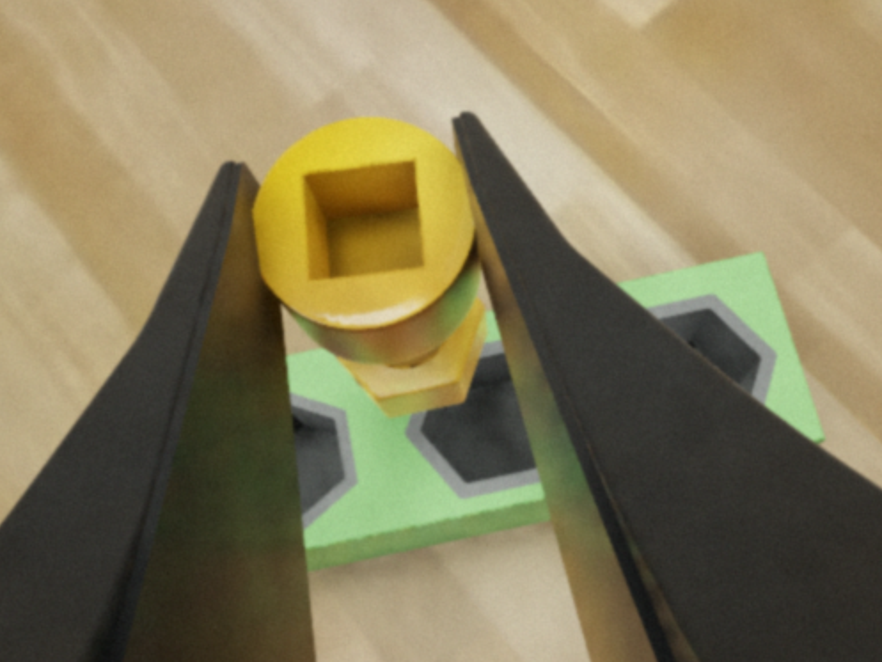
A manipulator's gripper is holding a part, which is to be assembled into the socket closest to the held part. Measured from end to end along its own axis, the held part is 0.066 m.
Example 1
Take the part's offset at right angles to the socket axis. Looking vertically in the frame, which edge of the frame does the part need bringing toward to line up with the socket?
The bottom edge

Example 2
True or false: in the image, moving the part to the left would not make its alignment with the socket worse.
False

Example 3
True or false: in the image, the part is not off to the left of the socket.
False

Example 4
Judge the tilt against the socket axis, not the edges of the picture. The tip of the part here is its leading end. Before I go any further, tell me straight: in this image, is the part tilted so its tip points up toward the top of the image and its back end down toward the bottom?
Yes
